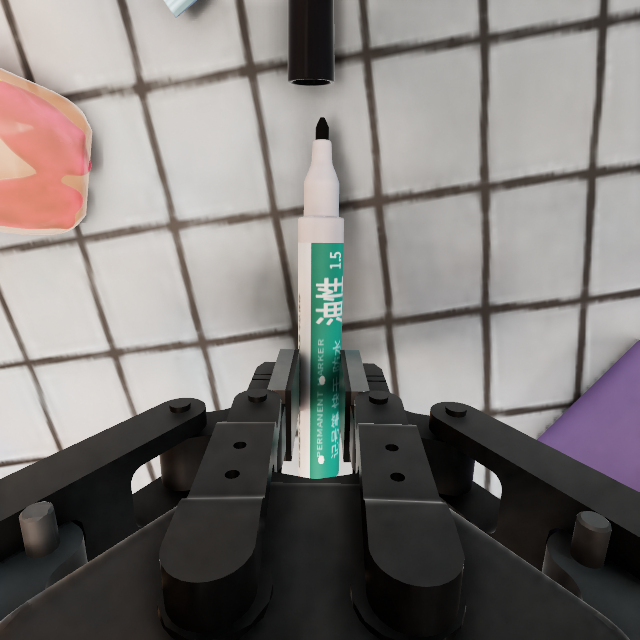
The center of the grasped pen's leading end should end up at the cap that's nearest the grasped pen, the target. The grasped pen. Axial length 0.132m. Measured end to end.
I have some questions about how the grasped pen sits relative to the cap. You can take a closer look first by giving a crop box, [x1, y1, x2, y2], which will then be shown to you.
[250, 40, 410, 200]
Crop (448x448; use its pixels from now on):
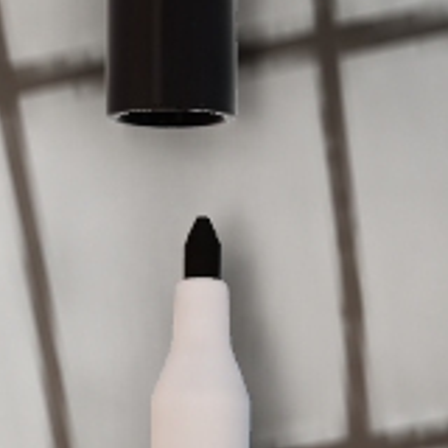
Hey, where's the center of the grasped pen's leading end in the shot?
[202, 218]
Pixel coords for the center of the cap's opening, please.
[171, 119]
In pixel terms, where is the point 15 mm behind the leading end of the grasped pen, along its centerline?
[201, 354]
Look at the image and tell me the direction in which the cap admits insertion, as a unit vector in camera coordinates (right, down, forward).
[0.00, -0.94, -0.34]
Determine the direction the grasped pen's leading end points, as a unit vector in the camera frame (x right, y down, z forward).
[0.01, -0.99, -0.17]
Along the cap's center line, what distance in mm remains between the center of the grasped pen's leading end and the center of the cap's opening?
10.7 mm
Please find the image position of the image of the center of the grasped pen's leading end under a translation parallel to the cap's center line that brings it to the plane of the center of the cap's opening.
[202, 112]
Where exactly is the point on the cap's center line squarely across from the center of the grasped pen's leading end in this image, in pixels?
[171, 221]
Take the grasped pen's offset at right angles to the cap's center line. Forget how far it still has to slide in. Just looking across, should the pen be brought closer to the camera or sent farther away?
farther away
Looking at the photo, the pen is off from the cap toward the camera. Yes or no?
Yes
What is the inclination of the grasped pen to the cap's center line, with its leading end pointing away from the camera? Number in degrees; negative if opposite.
+10.0
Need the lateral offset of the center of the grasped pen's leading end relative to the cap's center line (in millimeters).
5.7
